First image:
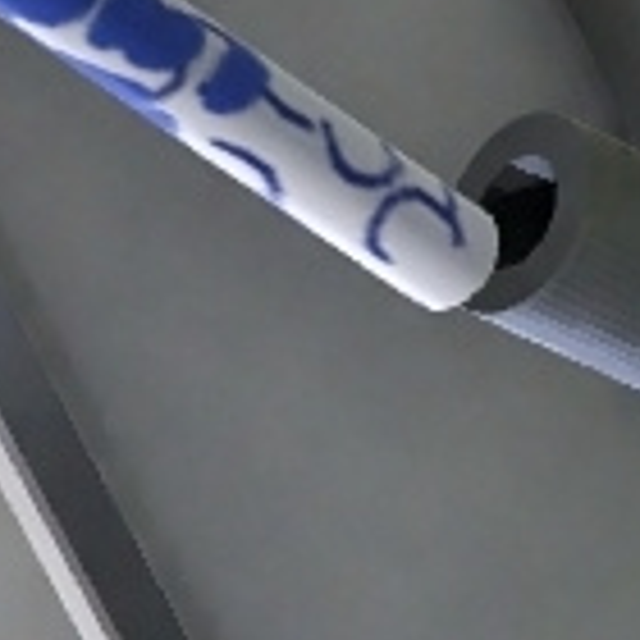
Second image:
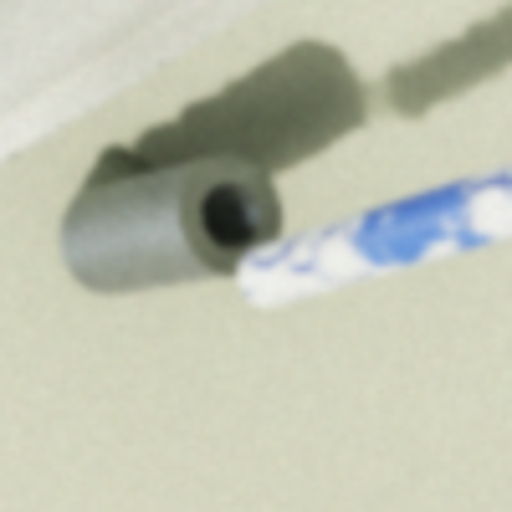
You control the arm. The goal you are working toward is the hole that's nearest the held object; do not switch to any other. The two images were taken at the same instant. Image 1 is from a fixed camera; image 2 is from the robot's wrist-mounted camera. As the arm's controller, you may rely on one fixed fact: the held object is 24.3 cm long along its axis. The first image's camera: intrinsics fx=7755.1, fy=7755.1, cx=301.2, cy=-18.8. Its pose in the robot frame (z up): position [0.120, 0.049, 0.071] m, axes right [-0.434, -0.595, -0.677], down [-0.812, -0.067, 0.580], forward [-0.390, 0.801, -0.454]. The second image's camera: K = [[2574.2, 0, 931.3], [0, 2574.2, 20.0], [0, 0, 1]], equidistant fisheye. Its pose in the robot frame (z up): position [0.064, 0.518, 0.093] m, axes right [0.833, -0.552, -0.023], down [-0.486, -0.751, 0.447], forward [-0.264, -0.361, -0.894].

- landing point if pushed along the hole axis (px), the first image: (542, 302)
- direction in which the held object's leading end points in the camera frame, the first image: [0.68, 0.48, 0.55]
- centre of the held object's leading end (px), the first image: (465, 266)
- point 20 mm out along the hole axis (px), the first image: (286, 105)
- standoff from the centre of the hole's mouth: 7 mm
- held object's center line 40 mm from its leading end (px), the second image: (474, 211)
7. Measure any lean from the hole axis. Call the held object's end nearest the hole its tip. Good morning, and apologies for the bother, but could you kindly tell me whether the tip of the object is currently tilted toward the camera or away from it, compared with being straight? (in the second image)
Toward
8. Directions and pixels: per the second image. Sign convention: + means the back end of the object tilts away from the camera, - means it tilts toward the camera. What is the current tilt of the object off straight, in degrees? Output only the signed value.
+7
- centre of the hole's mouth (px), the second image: (231, 215)
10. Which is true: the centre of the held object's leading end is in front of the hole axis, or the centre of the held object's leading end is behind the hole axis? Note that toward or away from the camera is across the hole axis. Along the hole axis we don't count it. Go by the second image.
in front
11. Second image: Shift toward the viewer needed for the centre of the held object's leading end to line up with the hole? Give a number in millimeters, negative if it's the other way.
-1
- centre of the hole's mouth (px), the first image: (515, 212)
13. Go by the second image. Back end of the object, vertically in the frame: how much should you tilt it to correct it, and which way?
5°, down
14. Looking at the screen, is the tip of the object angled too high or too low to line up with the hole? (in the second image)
Too low
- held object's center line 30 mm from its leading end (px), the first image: (136, 38)
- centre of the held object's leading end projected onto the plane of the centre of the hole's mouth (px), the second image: (232, 283)
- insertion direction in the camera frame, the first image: [0.74, 0.35, 0.58]
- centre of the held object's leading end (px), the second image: (259, 278)
